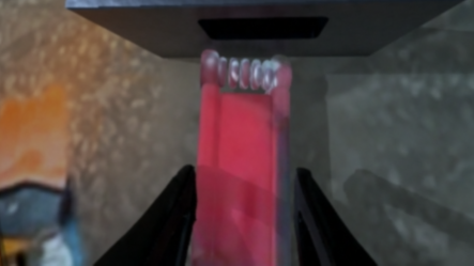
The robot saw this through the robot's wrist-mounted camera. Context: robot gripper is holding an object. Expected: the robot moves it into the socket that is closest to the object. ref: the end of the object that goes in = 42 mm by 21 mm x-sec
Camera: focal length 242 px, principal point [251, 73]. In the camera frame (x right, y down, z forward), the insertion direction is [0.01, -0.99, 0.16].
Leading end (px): [245, 53]
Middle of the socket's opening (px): [262, 30]
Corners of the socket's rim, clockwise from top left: [194, 19], [331, 16], [316, 38], [211, 40]
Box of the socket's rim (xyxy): [194, 16, 331, 40]
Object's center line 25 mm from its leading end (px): [244, 103]
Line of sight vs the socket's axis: 70 degrees
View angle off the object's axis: 74 degrees
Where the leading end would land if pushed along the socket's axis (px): [245, 49]

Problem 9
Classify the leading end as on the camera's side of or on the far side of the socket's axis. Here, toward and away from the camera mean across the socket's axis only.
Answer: Far side

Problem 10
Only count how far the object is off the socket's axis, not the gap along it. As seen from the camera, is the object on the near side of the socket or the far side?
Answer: far

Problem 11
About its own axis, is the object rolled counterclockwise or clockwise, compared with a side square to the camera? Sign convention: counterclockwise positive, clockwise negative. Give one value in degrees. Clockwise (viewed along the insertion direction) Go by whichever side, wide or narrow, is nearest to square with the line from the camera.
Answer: -9

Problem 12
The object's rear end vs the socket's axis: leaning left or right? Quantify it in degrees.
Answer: 1 degree left

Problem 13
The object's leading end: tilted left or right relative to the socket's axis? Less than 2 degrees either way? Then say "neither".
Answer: neither

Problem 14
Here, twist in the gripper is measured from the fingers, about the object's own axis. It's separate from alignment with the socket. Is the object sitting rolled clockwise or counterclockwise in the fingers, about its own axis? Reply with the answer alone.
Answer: Clockwise

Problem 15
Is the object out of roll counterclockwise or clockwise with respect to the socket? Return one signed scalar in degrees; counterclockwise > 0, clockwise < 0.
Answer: -15

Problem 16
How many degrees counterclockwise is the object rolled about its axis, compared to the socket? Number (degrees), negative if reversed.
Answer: -15

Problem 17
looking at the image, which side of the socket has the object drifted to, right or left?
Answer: left

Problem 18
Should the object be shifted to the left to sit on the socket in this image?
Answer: No

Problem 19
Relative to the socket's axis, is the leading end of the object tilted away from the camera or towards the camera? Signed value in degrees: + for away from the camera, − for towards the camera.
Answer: 2
